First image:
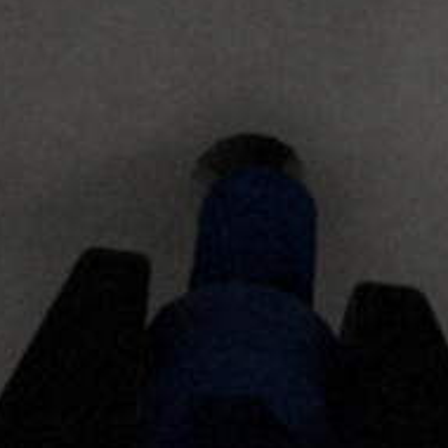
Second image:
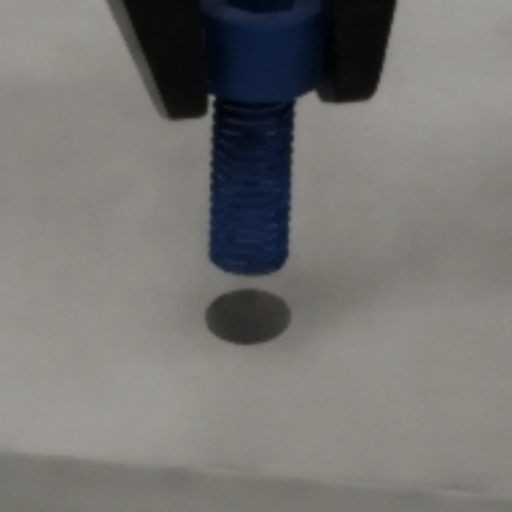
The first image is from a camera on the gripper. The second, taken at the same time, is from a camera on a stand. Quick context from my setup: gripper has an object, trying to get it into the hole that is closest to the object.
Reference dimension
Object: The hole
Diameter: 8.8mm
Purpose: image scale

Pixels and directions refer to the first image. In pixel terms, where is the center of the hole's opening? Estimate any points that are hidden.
(249, 191)

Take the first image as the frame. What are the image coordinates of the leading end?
(258, 214)

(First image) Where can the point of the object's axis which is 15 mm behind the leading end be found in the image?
(246, 322)

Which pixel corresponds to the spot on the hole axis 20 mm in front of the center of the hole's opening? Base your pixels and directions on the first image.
(260, 303)

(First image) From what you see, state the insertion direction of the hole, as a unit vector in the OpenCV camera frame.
[0.03, -0.34, 0.94]

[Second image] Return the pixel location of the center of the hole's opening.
(247, 315)

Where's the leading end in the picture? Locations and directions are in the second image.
(248, 258)

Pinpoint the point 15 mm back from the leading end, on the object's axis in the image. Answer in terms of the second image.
(253, 127)

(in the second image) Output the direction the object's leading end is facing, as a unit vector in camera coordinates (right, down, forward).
[-0.03, 0.90, 0.43]

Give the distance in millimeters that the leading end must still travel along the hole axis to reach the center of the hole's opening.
9 mm

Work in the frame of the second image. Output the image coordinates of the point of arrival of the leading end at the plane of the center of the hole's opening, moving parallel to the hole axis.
(250, 326)

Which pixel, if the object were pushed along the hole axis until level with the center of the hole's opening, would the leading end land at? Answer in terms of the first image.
(253, 169)

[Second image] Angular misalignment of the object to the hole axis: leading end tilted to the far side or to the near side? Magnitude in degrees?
6° to the near side

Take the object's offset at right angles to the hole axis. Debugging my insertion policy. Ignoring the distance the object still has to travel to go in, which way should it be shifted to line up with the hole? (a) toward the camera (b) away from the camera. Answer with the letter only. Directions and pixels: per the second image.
b

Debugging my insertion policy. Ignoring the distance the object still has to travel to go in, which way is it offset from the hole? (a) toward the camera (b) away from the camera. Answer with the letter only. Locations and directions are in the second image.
a

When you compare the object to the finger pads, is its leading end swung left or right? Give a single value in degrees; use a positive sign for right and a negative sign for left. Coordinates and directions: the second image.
-4

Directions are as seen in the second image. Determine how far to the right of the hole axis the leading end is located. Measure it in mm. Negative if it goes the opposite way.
0

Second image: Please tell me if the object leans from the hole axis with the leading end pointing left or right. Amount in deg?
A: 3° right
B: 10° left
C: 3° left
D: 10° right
C

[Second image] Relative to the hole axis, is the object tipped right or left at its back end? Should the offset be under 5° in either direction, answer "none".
none
